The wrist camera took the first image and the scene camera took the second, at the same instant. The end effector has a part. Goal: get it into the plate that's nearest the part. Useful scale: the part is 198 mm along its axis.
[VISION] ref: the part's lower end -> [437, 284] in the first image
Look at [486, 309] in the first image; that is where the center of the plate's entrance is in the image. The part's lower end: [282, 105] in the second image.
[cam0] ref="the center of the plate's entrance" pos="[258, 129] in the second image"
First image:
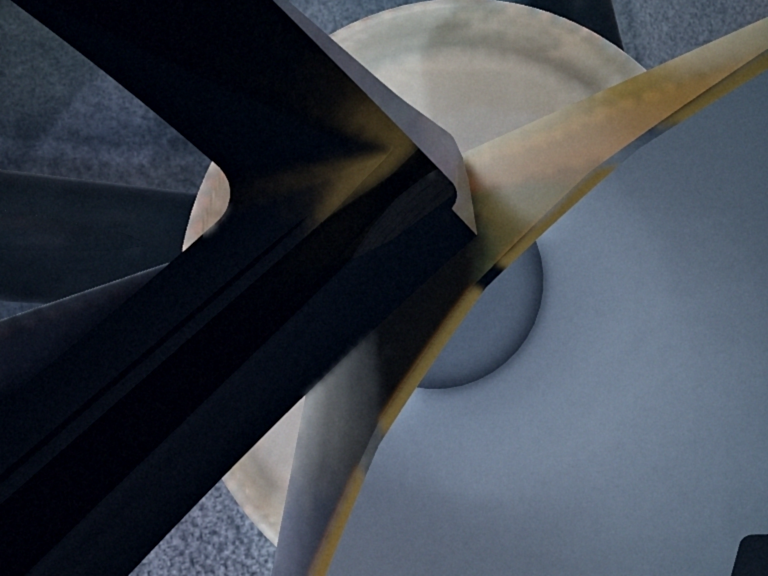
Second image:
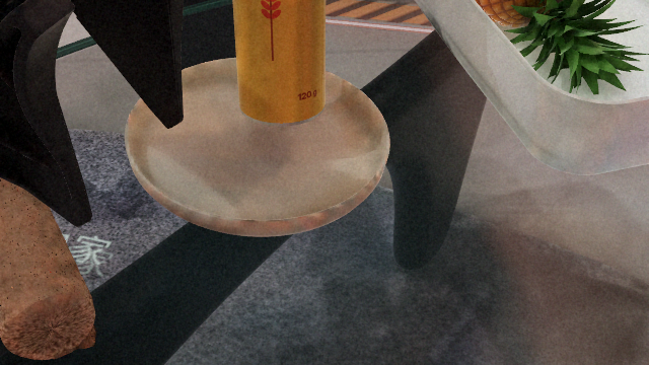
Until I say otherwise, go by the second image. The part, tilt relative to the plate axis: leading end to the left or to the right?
Right

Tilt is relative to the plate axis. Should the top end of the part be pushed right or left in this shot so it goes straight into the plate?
Right.

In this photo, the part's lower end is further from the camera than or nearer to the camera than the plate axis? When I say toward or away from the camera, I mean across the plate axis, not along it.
Further

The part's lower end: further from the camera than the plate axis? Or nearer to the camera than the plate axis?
Further

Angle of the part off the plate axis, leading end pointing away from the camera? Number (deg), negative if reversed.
-10

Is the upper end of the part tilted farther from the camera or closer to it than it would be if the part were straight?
farther
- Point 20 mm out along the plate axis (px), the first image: [508, 310]
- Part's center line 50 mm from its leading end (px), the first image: [470, 310]
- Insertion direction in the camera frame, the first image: [-0.18, 0.00, 0.98]
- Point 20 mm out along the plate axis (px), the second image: [257, 108]
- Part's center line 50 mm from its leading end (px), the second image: [280, 44]
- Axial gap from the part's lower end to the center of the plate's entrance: 14.2 mm
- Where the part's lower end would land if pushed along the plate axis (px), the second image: [282, 120]
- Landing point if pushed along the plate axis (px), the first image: [426, 284]
